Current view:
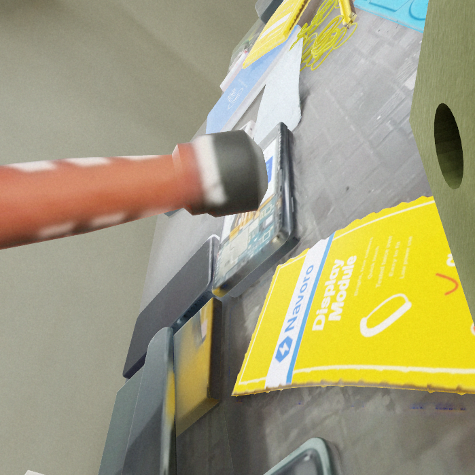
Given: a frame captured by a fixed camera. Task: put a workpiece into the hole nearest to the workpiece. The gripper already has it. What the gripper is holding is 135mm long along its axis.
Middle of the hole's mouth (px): [447, 147]
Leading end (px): [263, 169]
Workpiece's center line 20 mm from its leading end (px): [156, 184]
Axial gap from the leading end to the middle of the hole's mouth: 3.47 cm
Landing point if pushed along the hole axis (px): [441, 122]
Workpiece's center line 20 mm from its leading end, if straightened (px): [164, 195]
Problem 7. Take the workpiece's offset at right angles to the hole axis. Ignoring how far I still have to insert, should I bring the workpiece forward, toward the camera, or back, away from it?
I should bring it forward.
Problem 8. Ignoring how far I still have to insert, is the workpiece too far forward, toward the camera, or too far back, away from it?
It's too far back.
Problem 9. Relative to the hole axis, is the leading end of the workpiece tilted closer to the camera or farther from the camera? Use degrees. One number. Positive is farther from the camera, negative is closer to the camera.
13
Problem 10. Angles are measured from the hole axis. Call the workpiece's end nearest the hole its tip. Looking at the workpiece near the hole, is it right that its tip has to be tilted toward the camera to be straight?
Yes
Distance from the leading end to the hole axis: 0.49 cm
